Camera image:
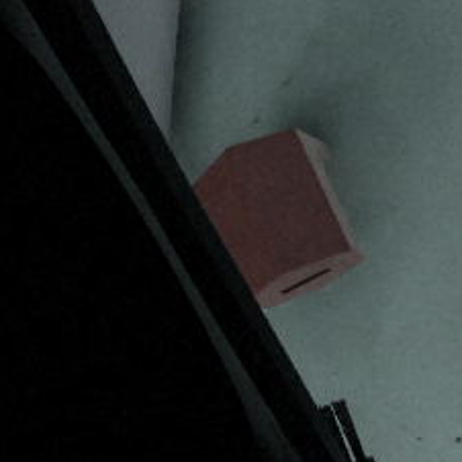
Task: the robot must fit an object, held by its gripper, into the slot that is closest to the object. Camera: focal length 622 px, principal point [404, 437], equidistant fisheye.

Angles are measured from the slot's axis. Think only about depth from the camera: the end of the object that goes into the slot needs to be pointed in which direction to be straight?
Toward the camera
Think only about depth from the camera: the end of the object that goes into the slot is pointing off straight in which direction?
Away from the camera
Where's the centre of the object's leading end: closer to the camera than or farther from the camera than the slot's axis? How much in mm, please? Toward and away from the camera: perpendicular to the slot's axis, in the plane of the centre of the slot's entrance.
22.4 mm closer
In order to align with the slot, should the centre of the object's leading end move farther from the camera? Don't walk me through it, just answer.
Yes
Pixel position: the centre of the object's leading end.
[316, 407]
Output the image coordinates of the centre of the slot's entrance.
[305, 281]
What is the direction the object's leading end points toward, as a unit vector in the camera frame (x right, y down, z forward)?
[-0.39, -0.92, 0.01]
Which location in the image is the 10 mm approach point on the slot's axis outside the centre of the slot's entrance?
[322, 320]
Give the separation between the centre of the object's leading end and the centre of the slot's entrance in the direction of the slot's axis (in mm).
28.4
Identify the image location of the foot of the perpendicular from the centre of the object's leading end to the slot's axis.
[355, 392]
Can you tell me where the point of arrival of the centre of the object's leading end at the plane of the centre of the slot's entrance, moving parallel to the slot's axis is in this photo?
[258, 275]
